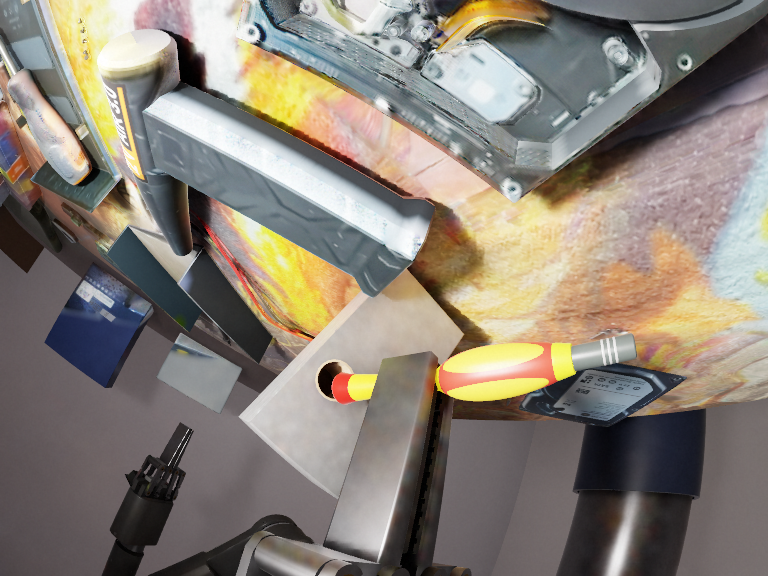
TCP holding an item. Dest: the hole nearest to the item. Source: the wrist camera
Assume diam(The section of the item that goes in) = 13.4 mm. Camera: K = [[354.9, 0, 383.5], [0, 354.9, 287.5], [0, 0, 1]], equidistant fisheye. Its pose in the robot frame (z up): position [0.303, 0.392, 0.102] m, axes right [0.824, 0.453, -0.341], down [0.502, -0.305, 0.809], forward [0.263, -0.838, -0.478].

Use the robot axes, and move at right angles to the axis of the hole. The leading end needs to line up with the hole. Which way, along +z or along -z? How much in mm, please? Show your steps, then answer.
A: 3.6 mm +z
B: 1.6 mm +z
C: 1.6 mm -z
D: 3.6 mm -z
Move down in the image ≈ -3.9 mm, along [0.55, -0.01, 0.84]
Move farther from the camera ≈ 0.5 mm, along [0.84, -0.02, -0.55]
z: -3.9 × 0.84 + 0.5 × -0.55 = -3.6 mm
So: D
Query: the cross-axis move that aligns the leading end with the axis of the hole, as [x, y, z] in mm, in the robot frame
[-1.7, 0.0, -3.5]
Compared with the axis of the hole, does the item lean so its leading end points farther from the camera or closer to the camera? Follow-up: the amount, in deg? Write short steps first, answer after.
If it were straight, the item would be seen about 22° from end-on
It's seen about 45° from end-on
Its back end leans 45 - 22 = 23° farther from the camera, so its leading end points closer to the camera
So: 23 deg closer
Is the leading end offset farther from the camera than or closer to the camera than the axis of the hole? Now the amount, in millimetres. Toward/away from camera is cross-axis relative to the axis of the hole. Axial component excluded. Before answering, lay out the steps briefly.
Leading end at [341, 388], hole at [335, 380]
Gap along the axis ≈ 6.4 mm
Pushed straight in, it lands at [335, 389]
Its miss has a component of 1.1 px closer to the camera
Scale that way ≈ 2.16 px/mm
Offset = 1.1 / 2.16 = 0.5 mm
So: 0.5 mm closer
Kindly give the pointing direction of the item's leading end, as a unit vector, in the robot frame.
[-0.38, -0.91, 0.18]
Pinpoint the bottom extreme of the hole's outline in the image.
[338, 398]
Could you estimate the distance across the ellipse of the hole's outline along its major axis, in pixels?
37
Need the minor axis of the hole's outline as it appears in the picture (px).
35
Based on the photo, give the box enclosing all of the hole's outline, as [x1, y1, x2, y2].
[317, 361, 352, 398]
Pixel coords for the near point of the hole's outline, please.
[317, 382]
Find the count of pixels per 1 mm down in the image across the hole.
2.3
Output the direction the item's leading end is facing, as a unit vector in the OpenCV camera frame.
[-0.78, 0.23, 0.58]
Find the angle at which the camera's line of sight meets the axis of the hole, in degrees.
21
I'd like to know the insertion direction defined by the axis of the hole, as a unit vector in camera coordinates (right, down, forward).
[-0.47, 0.29, 0.83]
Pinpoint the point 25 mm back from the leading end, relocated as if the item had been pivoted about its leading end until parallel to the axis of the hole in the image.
[367, 385]
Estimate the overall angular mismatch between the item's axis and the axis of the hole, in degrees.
23
